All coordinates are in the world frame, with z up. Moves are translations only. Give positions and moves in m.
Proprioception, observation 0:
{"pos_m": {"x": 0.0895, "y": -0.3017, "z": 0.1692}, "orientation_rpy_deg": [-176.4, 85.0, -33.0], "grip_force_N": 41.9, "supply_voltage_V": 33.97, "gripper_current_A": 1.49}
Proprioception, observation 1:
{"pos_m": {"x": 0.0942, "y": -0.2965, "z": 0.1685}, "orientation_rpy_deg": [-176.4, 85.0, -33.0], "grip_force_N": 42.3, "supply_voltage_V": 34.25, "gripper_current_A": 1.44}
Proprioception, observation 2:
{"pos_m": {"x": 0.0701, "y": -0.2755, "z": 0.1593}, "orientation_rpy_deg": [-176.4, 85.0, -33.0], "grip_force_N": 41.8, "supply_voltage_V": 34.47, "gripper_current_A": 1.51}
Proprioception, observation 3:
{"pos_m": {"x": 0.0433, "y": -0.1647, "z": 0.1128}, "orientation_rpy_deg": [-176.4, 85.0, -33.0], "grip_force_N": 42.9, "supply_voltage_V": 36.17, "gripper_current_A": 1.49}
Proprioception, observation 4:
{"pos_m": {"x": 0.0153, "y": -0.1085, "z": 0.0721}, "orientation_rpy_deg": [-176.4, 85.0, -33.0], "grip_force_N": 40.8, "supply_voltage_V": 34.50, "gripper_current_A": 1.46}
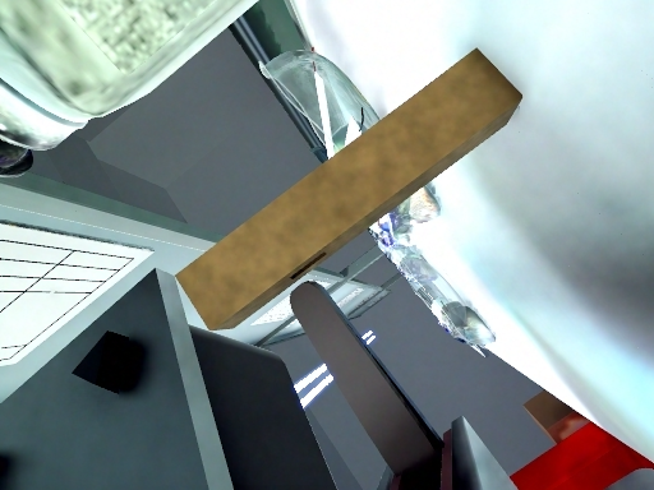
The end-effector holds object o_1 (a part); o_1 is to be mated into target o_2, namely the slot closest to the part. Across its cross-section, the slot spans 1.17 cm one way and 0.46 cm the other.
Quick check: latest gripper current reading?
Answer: 1.46 A

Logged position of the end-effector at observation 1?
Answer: {"x": 0.0942, "y": -0.2965, "z": 0.1685}

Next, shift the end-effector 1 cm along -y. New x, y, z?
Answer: {"x": 0.0153, "y": -0.1185, "z": 0.0721}
